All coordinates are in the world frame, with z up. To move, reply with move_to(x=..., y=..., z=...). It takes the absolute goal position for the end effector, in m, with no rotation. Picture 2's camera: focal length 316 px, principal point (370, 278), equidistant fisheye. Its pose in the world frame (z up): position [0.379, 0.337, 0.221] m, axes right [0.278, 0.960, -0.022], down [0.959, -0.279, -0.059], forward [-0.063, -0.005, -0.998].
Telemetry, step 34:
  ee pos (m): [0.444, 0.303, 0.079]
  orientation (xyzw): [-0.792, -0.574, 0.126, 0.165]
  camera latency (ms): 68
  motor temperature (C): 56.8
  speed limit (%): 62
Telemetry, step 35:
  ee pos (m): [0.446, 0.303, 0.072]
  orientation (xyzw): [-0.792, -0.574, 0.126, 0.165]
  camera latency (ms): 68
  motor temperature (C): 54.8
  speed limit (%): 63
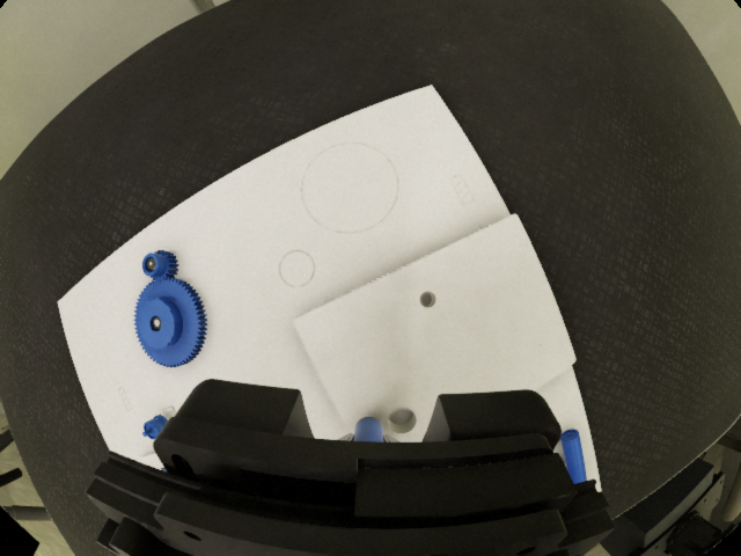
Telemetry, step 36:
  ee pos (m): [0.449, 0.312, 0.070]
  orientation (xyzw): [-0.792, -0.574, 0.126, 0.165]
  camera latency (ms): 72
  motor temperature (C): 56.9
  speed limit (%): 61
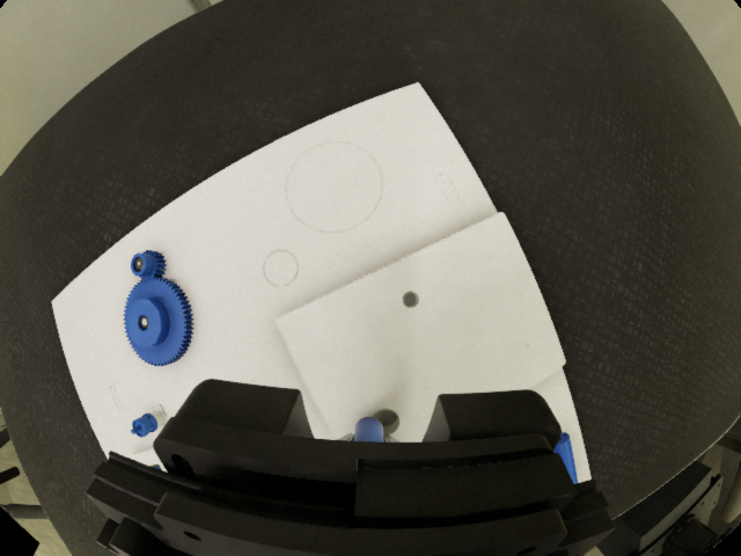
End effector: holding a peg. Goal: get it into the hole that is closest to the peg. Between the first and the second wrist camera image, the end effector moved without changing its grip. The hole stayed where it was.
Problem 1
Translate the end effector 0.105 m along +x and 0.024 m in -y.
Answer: move_to(x=0.554, y=0.288, z=0.070)

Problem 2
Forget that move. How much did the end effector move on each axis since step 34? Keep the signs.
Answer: [0.005, 0.009, -0.009]
